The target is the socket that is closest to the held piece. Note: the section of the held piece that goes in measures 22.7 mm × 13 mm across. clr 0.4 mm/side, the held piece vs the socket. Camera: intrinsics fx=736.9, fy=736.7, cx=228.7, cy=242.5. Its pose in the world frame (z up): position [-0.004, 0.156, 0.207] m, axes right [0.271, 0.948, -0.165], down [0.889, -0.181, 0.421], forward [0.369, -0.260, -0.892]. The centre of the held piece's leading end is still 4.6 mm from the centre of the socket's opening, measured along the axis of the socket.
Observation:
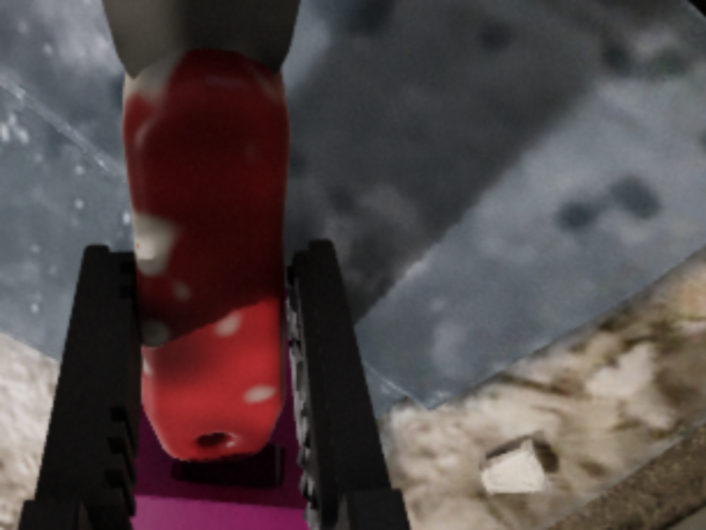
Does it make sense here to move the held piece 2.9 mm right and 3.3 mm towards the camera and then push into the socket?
No. Tilt the held piece's tail end 28 deg away from the camera, pivoting on its leading end. Roll it 11 deg clockwise, as seen from its tail end. Then make that move, and guide it straight in.
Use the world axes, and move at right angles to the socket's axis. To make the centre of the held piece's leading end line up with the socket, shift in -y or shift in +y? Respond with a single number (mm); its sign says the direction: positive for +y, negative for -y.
3.4
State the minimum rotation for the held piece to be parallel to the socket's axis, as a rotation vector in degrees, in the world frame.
[-7, -27, 6]
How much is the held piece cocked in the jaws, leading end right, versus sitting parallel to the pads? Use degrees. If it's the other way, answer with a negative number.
0
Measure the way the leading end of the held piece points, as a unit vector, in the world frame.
[0.83, -0.32, -0.46]
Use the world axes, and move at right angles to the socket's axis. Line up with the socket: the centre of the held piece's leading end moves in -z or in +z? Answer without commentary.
+z
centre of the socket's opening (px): (229,462)
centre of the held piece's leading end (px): (214,435)
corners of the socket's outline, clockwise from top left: (181,436), (287,444), (282,490), (167,480)
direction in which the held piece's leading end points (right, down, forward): [0.00, 0.60, 0.80]
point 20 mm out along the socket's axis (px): (227,384)
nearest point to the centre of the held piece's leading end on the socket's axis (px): (228,445)
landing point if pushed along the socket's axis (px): (215,451)
